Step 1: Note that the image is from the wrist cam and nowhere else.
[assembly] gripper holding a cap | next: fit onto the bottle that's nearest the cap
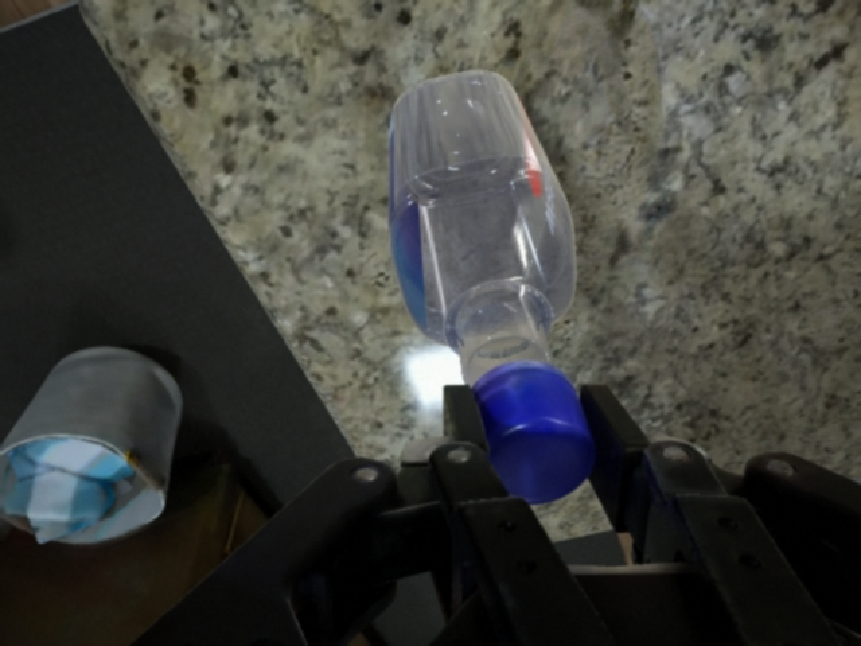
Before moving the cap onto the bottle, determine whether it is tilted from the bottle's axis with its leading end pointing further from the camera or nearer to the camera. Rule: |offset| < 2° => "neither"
further
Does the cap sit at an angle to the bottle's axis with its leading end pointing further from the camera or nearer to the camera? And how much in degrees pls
further, 6°
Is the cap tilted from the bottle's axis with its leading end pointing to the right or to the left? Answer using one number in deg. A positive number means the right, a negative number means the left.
-1
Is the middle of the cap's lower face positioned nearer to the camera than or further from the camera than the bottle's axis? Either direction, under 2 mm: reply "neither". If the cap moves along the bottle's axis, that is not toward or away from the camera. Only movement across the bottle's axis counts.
further
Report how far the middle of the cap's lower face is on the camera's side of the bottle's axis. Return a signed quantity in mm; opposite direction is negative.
-7
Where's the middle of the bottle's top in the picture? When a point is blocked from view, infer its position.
(506, 368)
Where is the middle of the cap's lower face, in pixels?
(520, 405)
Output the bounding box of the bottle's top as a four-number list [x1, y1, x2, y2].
[461, 333, 552, 401]
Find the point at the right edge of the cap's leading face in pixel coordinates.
(576, 393)
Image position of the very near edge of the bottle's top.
(499, 334)
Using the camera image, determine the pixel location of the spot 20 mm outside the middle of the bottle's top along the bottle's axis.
(518, 422)
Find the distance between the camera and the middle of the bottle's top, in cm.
17.3 cm
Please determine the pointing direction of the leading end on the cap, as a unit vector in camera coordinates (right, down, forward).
[-0.04, -0.53, 0.84]
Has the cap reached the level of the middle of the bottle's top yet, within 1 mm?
no
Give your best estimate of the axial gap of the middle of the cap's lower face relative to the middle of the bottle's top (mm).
8 mm
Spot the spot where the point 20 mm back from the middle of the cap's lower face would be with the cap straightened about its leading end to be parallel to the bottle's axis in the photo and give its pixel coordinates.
(533, 463)
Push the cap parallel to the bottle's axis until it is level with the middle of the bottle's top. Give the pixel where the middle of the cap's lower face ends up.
(516, 385)
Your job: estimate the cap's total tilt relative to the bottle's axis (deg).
6°
